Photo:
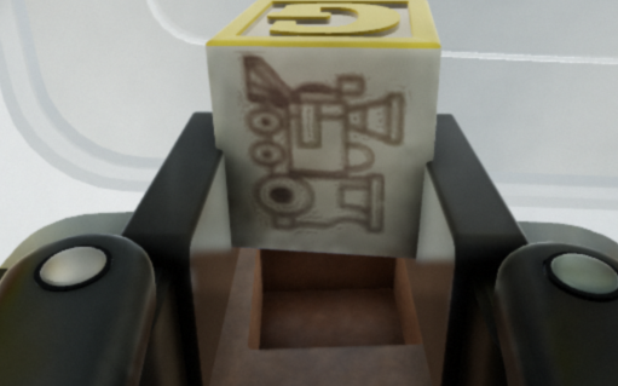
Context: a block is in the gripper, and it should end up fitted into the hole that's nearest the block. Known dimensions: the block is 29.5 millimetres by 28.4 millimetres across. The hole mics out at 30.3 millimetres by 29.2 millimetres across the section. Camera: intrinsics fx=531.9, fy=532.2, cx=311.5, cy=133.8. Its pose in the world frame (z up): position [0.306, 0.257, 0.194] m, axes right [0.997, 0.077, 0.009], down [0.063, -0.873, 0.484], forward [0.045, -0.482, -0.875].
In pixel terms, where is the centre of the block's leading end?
(333, 200)
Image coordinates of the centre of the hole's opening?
(333, 278)
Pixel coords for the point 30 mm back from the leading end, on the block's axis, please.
(332, 19)
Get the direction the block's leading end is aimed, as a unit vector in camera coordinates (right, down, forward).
[0.02, 0.91, 0.42]
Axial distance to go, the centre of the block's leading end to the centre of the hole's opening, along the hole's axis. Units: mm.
18 mm
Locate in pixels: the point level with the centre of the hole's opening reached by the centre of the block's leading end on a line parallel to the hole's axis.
(332, 280)
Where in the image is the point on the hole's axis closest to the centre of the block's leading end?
(334, 198)
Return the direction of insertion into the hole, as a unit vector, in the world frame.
[0.08, -1.00, 0.00]
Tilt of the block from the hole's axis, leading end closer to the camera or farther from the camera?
closer
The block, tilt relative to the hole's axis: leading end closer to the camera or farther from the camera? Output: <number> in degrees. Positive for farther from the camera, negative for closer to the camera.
-4
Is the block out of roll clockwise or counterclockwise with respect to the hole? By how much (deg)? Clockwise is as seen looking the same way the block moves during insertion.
clockwise, 10°
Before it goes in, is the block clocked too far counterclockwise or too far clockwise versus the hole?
clockwise
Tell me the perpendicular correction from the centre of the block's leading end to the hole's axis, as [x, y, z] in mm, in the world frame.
[0.2, 0.0, -0.5]
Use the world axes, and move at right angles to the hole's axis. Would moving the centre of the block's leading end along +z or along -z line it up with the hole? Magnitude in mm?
-z, 1 mm
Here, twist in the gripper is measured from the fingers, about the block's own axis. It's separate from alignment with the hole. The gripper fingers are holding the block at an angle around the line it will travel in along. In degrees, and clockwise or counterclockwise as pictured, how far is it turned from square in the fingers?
7 degrees, clockwise
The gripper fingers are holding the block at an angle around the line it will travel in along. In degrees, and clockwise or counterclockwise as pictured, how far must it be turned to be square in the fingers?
7 degrees, counterclockwise
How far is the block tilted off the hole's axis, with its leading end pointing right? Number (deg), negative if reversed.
+1
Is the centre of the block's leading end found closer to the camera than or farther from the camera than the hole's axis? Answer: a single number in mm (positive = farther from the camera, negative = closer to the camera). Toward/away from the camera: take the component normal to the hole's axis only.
-1
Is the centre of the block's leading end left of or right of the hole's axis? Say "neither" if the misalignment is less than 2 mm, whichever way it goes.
neither
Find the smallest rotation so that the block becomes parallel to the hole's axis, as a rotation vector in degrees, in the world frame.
[4, 0, -1]
